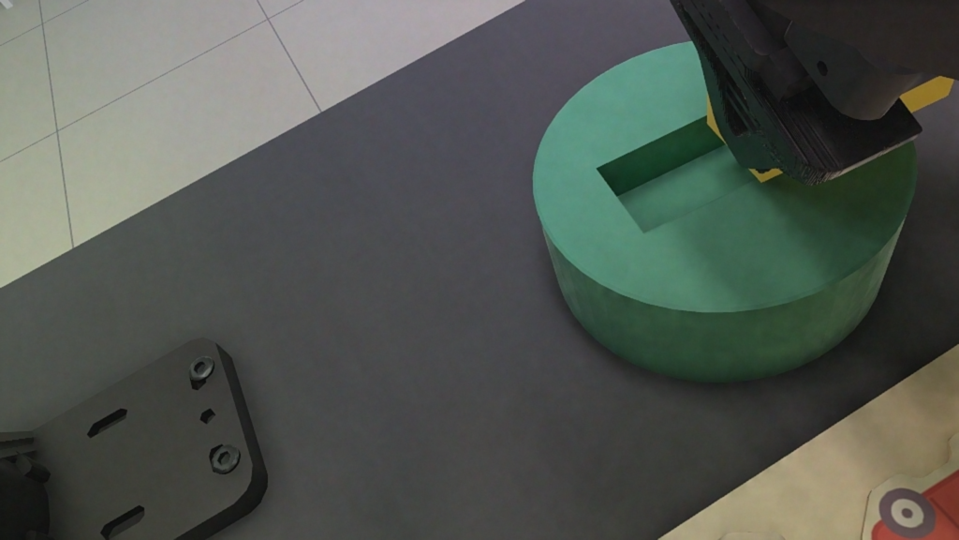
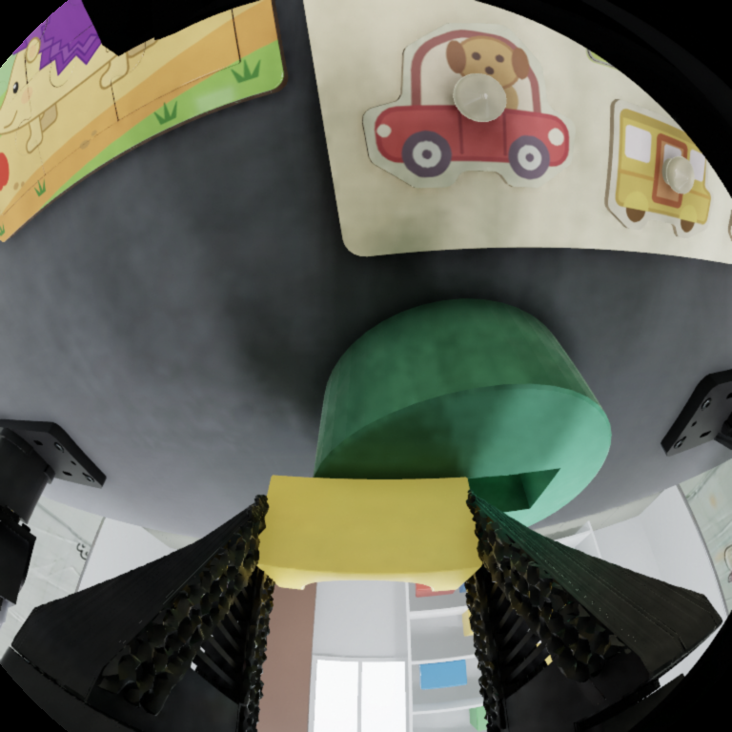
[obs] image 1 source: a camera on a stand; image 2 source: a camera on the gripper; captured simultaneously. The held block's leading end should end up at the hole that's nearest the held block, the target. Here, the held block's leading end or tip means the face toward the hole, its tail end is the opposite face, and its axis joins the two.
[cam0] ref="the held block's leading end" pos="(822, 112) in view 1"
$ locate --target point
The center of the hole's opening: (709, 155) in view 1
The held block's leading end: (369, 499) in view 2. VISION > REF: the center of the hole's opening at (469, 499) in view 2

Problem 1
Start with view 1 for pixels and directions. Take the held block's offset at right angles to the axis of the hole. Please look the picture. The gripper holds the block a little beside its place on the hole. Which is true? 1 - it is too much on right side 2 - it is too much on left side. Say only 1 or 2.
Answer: 1
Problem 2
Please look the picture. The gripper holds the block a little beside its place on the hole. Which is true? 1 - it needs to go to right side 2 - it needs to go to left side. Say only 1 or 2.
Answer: 2
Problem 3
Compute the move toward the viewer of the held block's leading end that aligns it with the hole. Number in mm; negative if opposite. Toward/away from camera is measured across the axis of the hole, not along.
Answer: 18
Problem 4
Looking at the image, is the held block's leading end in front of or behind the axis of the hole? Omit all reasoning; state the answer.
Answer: behind
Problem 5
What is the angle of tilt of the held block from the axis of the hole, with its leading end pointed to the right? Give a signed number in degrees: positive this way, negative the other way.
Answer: -0.5
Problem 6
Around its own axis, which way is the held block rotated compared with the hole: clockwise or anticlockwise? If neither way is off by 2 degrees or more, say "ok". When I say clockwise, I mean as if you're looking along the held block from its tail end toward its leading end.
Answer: ok
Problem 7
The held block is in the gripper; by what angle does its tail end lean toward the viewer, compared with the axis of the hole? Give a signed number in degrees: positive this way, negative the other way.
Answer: -0.2
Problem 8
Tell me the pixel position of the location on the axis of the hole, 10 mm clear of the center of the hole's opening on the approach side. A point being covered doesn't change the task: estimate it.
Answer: (710, 131)
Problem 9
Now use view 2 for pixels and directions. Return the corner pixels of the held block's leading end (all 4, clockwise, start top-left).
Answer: (271, 473), (467, 475), (449, 515), (289, 513)
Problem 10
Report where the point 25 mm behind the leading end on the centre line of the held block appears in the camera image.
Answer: (367, 573)
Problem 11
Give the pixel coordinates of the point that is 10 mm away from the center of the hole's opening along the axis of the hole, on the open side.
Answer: (473, 525)
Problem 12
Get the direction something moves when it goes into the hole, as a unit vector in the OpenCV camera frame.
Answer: [0.01, -0.63, 0.78]
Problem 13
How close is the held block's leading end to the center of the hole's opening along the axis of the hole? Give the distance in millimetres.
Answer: 1 mm
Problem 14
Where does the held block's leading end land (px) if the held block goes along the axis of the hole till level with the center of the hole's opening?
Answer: (369, 498)
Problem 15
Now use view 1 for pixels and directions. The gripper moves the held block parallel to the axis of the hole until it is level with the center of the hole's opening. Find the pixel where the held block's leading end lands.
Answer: (822, 113)
